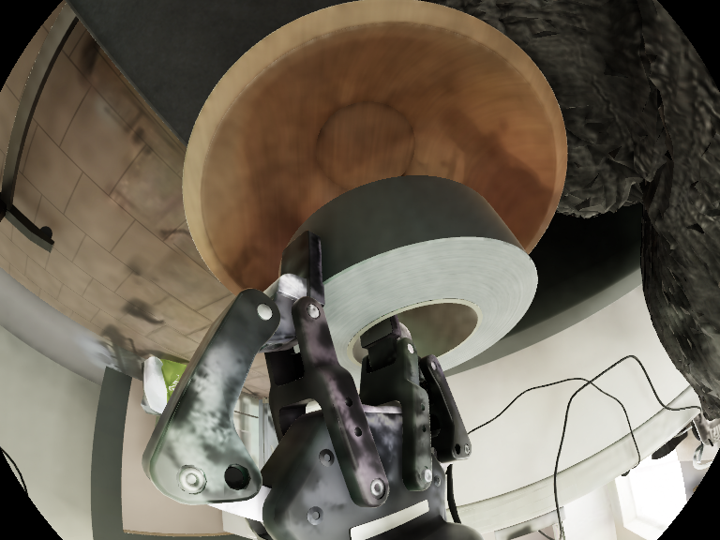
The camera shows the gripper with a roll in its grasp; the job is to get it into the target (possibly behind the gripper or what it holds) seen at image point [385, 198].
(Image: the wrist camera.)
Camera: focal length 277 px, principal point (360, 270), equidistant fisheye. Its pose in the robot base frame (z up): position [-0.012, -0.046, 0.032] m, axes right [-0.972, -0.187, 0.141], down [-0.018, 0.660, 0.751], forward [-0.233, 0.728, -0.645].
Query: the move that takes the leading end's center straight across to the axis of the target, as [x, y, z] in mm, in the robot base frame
[-6.8, -10.2, 0.0]
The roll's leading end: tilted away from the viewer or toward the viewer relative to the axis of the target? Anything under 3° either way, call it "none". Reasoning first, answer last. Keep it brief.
Leading end at (397, 278)
30 mm back along its center line: (409, 315)
If it were straight, that would be at (407, 316)
The difference has a component of 0.4 px toward the viewer
At about 0.78 px/mm, that's 0.4 / 0.78 = 0.5 mm
Its tail end leans asin(0.5 / 30) = 1° that way, so its leading end points away from the viewer
Answer: none
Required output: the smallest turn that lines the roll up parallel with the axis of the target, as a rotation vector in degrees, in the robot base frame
[-2, 1, 0]
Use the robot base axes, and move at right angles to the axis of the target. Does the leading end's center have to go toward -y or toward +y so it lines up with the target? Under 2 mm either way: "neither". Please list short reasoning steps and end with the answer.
Move to the right ≈ 10.9 mm, along [-0.88, -0.48, 0.00]
Move away from the viewer ≈ -5.6 mm, along [-0.48, 0.88, 0.00]
y: 10.9 × -0.48 + -5.6 × 0.88 = -10.2 mm
Answer: -y
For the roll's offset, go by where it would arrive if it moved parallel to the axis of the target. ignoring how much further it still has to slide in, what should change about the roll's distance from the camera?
make it closer
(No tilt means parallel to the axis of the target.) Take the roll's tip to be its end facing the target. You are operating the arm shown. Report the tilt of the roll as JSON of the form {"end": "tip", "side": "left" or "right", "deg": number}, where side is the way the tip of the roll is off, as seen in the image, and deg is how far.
{"end": "tip", "side": "left", "deg": 2}
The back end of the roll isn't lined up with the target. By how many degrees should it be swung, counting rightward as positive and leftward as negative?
-2°
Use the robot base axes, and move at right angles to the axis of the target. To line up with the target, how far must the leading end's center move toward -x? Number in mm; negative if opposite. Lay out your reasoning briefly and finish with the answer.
Move to the right ≈ 10.9 mm, along [-0.88, -0.48, 0.00]
Move away from the viewer ≈ -5.6 mm, along [-0.48, 0.88, 0.00]
x: 10.9 × -0.88 + -5.6 × -0.48 = -6.9 mm
Answer: 6.9
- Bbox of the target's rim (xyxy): [234, 44, 514, 289]
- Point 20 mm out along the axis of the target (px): (391, 212)
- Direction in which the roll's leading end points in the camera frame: [-0.16, -0.73, 0.66]
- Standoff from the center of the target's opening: 80.5 mm
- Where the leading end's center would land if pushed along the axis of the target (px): (375, 207)
